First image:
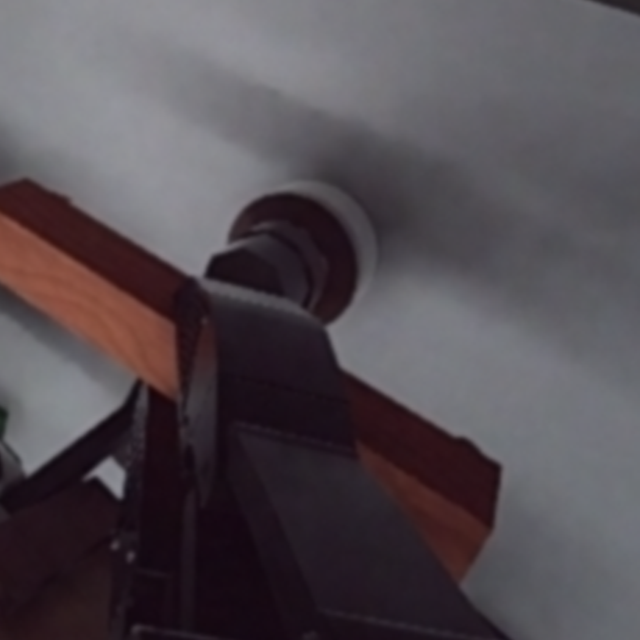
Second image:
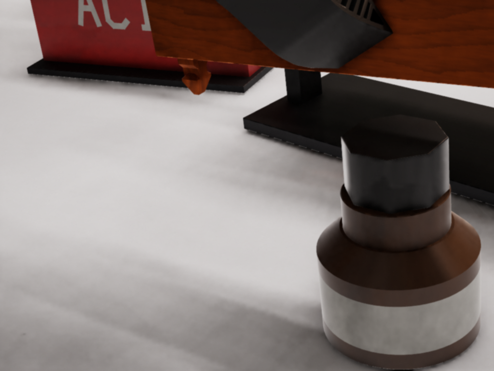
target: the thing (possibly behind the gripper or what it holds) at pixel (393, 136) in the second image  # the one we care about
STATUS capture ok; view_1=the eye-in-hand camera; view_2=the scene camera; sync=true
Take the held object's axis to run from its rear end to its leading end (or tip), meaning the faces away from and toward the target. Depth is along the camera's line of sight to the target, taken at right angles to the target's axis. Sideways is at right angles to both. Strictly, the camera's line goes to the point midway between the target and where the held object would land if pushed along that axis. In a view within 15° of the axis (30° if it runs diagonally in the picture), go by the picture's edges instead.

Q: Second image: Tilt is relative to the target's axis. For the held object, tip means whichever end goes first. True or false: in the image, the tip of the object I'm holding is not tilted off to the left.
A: True
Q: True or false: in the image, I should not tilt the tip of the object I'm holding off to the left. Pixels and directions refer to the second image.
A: False
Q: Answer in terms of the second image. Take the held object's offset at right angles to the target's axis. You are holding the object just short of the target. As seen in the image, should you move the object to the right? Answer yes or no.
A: Yes
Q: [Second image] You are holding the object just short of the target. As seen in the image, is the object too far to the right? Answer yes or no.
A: No
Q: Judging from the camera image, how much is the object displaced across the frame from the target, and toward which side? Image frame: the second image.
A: 4 mm toward the left
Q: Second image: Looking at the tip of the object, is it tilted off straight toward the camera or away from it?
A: Toward
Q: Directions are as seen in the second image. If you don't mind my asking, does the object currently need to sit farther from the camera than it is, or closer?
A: closer
